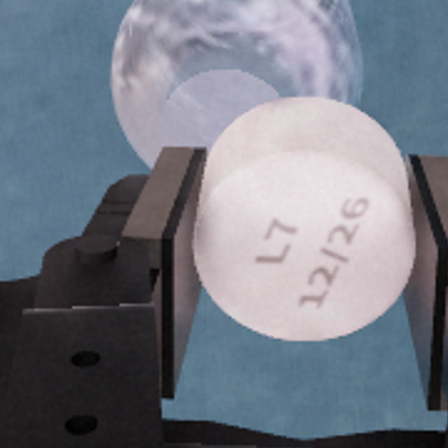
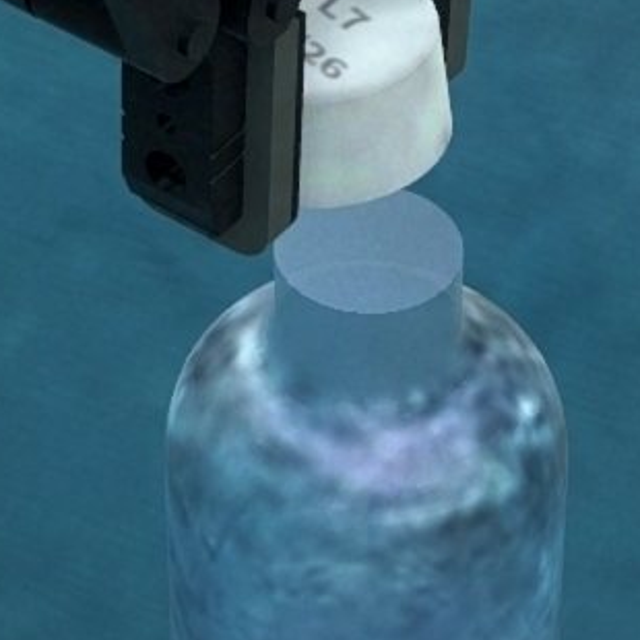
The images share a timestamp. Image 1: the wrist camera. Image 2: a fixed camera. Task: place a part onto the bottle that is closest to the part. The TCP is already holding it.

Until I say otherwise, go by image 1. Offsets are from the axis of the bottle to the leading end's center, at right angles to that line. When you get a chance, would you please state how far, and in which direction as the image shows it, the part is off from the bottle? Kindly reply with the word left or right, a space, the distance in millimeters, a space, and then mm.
right 14 mm
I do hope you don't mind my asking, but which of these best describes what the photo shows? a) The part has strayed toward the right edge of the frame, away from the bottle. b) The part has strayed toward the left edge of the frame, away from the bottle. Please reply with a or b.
a
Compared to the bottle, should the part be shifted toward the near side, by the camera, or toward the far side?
Toward the far side, 4 mm.
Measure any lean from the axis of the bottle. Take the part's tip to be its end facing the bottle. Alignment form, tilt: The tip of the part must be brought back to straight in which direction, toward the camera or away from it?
The tip must be brought back 8° away from the camera.
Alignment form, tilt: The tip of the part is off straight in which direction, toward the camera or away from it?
The tip is off straight by 8° toward the camera.
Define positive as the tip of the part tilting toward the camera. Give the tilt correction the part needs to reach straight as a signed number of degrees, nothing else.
-8
